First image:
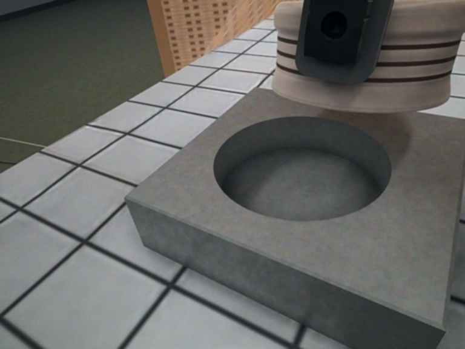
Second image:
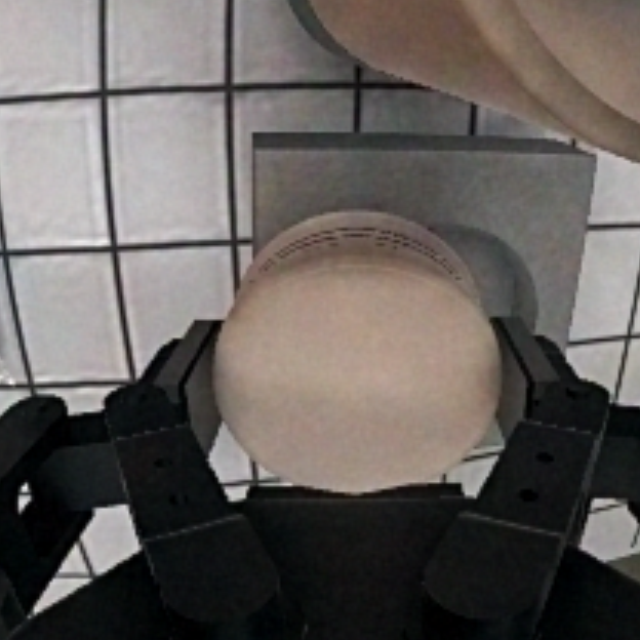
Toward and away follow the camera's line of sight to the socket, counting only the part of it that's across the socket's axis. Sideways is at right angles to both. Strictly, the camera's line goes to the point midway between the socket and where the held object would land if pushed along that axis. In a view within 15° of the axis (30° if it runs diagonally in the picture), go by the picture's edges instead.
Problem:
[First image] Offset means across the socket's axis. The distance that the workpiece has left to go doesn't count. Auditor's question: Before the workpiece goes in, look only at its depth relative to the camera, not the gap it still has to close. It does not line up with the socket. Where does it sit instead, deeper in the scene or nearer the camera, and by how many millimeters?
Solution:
Deeper in the scene, 24.3 mm
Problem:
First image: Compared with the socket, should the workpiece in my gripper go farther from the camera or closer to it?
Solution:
It should go closer to the camera.
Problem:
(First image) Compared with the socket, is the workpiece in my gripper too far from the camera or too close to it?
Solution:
It's too far from the camera.
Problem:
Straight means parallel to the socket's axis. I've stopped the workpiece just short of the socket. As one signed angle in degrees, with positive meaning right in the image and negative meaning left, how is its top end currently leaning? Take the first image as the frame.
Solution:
2°
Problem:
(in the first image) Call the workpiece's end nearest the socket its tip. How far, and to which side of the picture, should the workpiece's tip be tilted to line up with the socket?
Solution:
2° to the right
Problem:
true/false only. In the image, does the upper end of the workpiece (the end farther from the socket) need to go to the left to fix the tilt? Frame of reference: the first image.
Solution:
true
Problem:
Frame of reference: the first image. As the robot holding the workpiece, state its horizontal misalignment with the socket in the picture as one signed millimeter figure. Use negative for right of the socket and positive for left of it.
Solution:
-18.7 mm
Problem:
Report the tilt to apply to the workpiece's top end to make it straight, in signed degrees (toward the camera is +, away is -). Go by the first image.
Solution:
+11°
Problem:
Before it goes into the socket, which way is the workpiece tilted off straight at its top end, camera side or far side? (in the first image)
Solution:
Far side
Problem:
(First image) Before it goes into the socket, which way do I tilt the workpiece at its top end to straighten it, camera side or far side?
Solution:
Camera side
